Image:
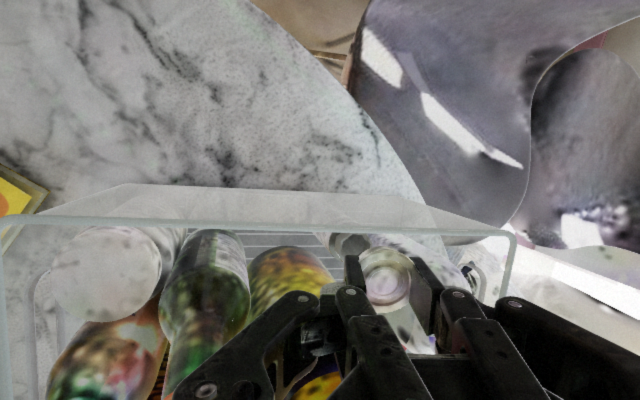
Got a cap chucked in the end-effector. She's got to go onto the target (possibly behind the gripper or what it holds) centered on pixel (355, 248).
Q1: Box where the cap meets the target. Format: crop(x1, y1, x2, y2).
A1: crop(300, 200, 420, 320)
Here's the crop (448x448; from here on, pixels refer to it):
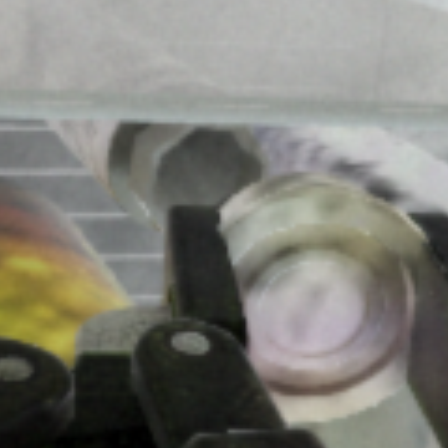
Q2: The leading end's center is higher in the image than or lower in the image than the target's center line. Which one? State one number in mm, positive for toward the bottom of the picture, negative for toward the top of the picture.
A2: -1
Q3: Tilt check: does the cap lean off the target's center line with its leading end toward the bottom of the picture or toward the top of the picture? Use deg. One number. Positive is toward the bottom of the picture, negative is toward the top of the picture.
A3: -8
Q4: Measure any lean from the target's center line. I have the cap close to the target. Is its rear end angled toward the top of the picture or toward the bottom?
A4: Bottom
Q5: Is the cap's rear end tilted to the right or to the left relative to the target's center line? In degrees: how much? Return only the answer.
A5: left, 15°
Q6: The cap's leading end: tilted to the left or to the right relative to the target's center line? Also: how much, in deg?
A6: right, 15°
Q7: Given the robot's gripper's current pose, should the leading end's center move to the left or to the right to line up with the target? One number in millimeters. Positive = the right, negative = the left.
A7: 1
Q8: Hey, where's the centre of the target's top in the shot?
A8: (208, 182)
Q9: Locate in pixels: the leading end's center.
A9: (297, 260)
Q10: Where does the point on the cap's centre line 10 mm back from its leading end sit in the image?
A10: (310, 300)
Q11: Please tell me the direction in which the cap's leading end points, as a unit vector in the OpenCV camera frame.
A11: [0.00, -0.32, 0.95]
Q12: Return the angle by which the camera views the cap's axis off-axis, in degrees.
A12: 33°
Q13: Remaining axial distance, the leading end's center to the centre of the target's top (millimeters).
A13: 36 mm
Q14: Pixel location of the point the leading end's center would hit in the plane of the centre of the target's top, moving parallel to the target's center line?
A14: (205, 178)
